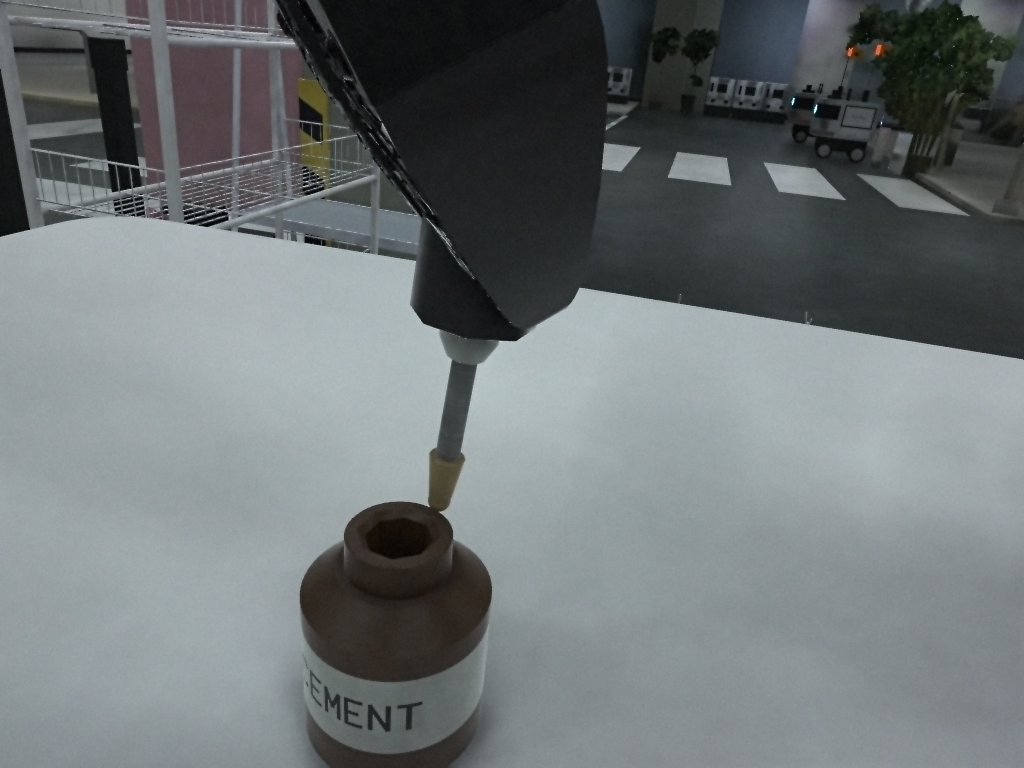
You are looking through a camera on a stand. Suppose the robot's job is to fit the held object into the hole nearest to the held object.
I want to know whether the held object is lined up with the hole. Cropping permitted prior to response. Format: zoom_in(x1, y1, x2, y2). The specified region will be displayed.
zoom_in(270, 300, 560, 590)
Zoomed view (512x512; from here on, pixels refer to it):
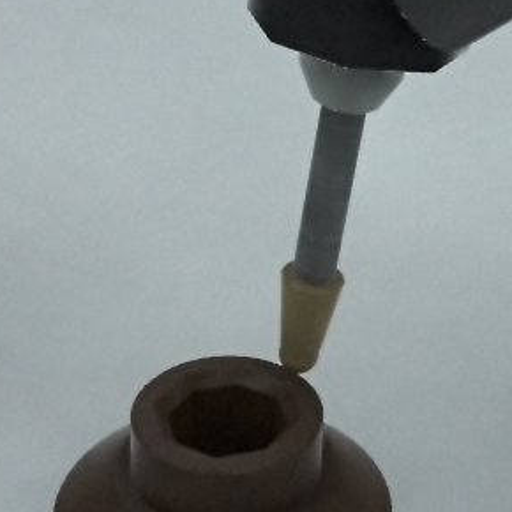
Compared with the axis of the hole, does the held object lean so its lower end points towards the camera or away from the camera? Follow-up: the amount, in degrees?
1° towards
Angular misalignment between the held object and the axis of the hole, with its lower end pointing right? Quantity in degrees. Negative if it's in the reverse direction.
-6
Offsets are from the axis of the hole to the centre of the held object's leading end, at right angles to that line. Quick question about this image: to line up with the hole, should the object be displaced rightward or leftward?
It should be displaced leftward.
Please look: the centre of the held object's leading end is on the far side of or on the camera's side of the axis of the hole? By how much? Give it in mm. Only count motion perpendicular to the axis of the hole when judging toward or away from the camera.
5.9 mm to the far side
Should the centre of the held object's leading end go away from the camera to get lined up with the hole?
no
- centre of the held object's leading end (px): (296, 369)
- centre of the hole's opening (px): (228, 409)
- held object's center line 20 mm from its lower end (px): (322, 224)
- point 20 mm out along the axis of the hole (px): (232, 259)
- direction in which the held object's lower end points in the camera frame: [-0.19, 0.89, 0.40]
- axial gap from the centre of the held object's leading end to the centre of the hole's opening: 1.5 mm
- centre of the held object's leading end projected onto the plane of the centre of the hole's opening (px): (295, 380)
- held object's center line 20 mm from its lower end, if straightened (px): (303, 223)
